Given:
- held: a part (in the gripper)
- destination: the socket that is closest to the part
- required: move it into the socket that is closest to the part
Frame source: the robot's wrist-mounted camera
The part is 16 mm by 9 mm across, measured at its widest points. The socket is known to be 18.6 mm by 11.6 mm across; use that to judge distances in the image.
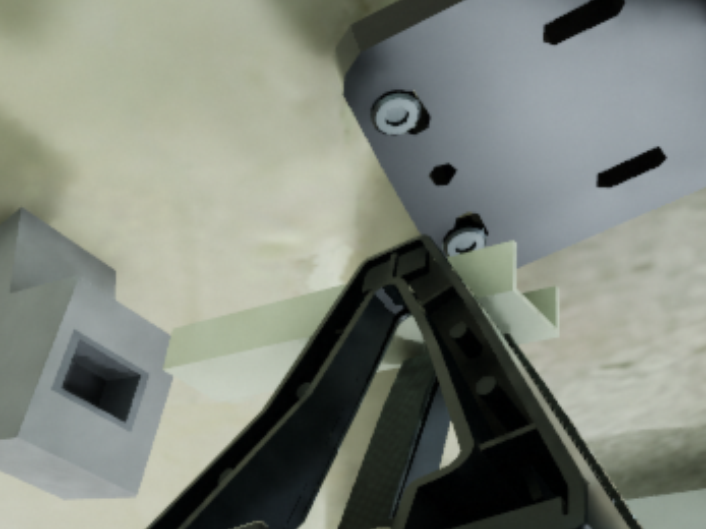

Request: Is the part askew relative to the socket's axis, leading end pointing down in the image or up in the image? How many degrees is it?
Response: down, 3°
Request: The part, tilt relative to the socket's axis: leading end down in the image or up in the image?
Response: down
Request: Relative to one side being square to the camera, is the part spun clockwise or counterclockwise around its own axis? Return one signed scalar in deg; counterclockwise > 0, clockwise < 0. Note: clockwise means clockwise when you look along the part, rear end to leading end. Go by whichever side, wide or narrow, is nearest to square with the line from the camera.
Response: -33
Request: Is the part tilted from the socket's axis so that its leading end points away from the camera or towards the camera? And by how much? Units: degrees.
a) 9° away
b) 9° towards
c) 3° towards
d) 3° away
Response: c
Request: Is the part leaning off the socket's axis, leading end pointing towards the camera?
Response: yes
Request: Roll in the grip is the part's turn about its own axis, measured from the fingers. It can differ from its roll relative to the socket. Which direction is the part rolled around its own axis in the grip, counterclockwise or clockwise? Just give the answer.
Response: counterclockwise
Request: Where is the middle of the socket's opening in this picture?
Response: (102, 381)
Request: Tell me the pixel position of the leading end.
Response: (195, 365)
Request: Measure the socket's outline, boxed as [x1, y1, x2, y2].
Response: [61, 339, 141, 422]
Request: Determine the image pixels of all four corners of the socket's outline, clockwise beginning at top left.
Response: (79, 339), (141, 375), (125, 422), (61, 387)
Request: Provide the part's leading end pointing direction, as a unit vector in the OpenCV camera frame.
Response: [-0.79, 0.25, 0.56]
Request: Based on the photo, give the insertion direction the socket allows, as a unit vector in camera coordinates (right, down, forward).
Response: [-0.76, 0.20, 0.61]
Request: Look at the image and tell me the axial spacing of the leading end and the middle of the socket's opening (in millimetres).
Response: 30 mm
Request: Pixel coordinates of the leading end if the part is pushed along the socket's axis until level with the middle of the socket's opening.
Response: (103, 379)
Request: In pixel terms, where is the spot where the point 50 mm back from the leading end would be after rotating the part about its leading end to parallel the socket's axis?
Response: (397, 334)
